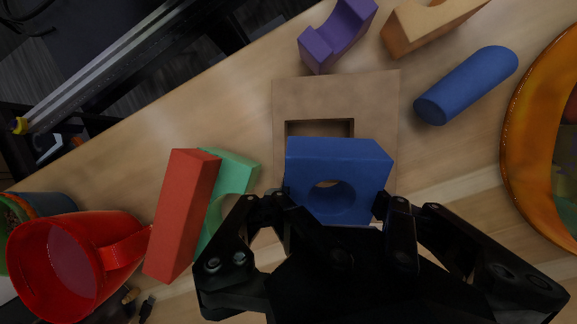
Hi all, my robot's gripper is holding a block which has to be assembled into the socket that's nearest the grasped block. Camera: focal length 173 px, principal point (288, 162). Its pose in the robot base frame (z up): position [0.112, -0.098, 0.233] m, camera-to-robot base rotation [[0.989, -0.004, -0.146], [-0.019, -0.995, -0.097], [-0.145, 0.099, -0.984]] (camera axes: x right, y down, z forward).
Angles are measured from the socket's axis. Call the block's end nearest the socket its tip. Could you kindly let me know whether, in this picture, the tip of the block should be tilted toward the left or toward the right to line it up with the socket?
The tip should be tilted toward the right.
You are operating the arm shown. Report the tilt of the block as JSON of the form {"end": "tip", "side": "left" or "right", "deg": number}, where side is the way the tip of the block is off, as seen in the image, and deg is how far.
{"end": "tip", "side": "left", "deg": 5}
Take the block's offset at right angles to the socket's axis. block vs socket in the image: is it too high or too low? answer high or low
low
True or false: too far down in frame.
True
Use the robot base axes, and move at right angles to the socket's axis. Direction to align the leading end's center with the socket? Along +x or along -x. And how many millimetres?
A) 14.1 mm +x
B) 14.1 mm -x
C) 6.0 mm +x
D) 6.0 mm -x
D
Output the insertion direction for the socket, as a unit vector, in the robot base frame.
[0.00, 0.00, -1.00]
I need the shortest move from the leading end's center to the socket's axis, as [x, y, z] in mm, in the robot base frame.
[-6.0, 17.2, 0.0]
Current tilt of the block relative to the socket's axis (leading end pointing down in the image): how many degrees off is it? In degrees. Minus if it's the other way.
-26
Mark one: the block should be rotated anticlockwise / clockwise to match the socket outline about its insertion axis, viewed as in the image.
anticlockwise
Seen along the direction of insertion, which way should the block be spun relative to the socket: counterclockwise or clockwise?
It should be spun counterclockwise.
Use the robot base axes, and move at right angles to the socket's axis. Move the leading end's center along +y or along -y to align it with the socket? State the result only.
+y
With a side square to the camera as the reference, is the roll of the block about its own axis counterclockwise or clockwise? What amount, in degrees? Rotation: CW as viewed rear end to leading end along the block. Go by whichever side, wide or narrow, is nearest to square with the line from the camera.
clockwise, 18 degrees
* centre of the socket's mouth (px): (318, 153)
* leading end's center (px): (325, 172)
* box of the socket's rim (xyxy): [283, 117, 354, 187]
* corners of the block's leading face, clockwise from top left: (287, 135), (374, 138), (355, 202), (286, 199)
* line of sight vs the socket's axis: 3 degrees
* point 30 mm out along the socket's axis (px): (318, 155)
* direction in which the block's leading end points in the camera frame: [0.04, -0.52, 0.85]
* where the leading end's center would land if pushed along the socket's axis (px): (323, 168)
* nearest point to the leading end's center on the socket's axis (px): (318, 154)
